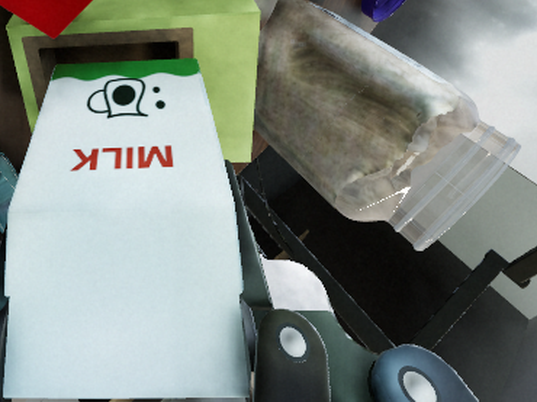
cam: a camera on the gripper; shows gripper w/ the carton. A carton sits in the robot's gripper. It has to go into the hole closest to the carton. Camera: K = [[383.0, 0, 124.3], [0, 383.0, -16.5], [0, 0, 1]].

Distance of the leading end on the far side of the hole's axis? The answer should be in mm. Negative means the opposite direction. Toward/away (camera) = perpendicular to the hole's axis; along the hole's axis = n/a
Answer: -3

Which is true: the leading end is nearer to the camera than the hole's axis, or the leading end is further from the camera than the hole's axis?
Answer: nearer

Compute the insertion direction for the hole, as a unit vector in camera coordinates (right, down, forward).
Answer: [0.03, -0.40, 0.91]

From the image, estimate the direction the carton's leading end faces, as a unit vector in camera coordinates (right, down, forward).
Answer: [0.03, -0.43, 0.90]

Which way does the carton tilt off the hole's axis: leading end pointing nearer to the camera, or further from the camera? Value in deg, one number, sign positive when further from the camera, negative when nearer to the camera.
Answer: -1

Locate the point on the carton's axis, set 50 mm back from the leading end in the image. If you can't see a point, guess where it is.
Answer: x=127, y=256

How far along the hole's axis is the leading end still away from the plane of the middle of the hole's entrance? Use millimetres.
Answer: 10 mm

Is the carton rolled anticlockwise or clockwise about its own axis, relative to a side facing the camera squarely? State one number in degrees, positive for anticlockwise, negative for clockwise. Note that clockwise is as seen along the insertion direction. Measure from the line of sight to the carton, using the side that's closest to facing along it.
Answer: 5

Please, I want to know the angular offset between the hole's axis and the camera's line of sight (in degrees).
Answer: 41 degrees

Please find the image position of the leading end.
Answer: x=130, y=114

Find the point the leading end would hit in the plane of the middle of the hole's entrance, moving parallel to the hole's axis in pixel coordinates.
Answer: x=131, y=97

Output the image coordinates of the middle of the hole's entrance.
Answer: x=114, y=101

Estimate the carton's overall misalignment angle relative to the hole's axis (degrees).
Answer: 1 degree
